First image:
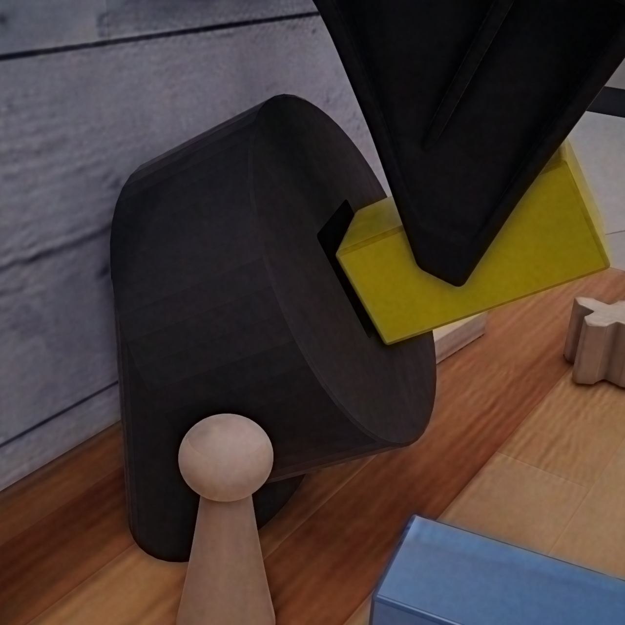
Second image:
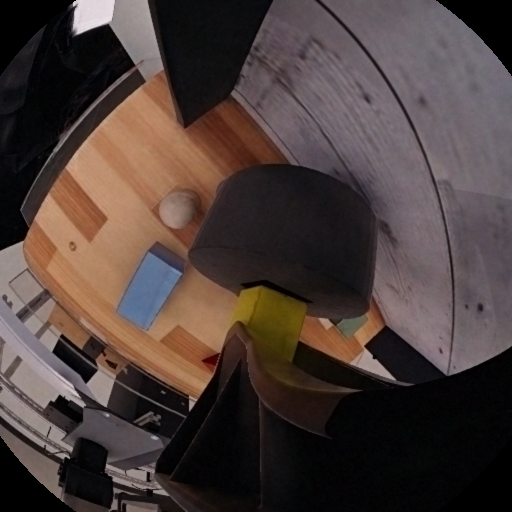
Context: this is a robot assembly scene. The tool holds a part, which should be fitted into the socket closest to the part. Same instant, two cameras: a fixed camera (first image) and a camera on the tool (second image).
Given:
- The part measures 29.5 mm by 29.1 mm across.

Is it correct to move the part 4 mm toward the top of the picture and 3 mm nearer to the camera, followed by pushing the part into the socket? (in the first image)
Not yet. Turn the part 4.8 degrees clockwise, as seen from its rear end. Then make that move, and guide it straight in.
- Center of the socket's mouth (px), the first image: x=357, y=266
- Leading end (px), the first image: x=369, y=277
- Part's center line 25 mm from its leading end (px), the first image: x=453, y=244
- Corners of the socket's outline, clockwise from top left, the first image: x=346, y=197, x=393, y=292, x=369, y=340, x=315, y=235
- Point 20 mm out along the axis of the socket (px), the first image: x=424, y=240
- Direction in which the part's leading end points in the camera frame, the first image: [-0.85, 0.32, 0.42]
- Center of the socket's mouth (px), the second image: x=274, y=293
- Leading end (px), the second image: x=273, y=296
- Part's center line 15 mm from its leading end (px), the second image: x=265, y=322
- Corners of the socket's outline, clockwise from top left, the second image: x=238, y=284, x=265, y=279, x=314, y=302, x=281, y=303
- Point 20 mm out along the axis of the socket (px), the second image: x=263, y=329
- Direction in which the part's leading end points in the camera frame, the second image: [0.30, -0.89, 0.35]
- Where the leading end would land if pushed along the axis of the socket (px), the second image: x=273, y=295
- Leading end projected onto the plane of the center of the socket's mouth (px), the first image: x=366, y=277
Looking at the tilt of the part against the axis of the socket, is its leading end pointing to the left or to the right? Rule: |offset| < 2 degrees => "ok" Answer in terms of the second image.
ok
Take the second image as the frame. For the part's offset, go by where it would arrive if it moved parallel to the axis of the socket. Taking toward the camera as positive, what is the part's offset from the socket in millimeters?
-5 mm
